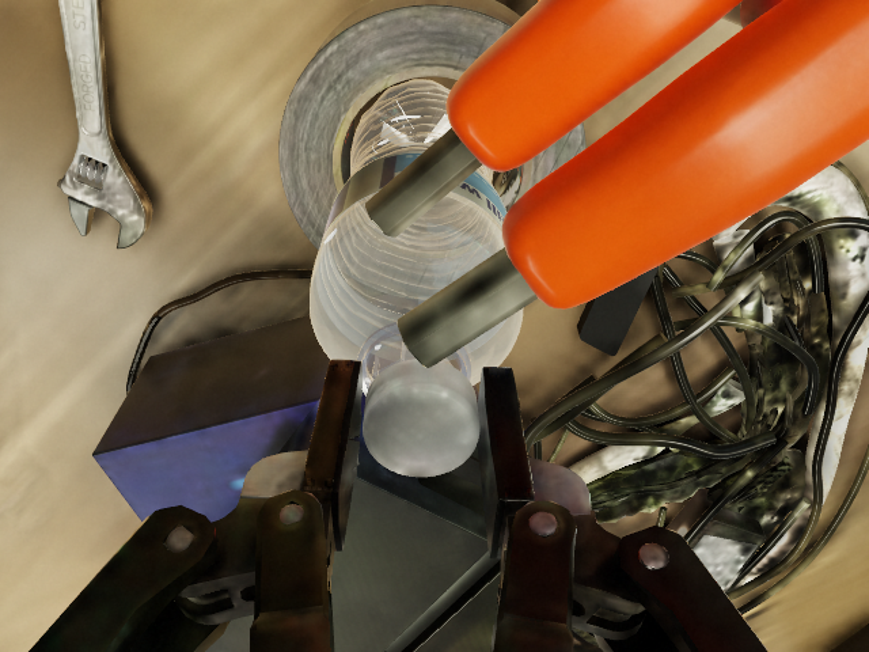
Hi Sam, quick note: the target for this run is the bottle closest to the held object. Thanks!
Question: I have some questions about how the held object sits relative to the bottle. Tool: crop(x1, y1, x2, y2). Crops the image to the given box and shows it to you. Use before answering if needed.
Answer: crop(330, 330, 510, 510)
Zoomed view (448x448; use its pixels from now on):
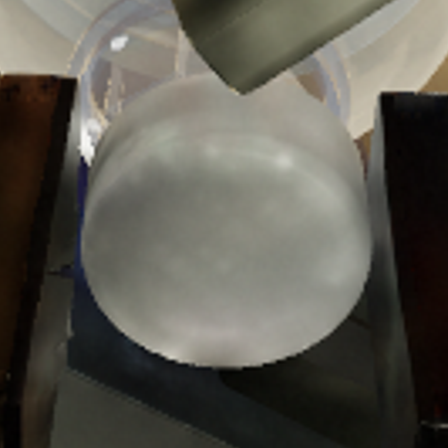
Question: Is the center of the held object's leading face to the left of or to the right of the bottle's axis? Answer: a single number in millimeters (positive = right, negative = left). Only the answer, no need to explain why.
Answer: 3
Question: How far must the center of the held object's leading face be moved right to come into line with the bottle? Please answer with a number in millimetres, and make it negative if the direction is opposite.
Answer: -3
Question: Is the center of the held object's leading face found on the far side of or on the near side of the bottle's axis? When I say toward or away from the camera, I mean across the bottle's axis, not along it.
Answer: near side
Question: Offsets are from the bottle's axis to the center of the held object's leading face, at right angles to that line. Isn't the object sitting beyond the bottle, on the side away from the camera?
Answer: No
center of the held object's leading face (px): (226, 189)
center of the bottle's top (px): (199, 159)
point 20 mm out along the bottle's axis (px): (189, 298)
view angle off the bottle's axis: 37.9 degrees
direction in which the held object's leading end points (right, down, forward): [0.00, -0.53, 0.85]
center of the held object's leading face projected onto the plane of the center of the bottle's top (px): (229, 137)
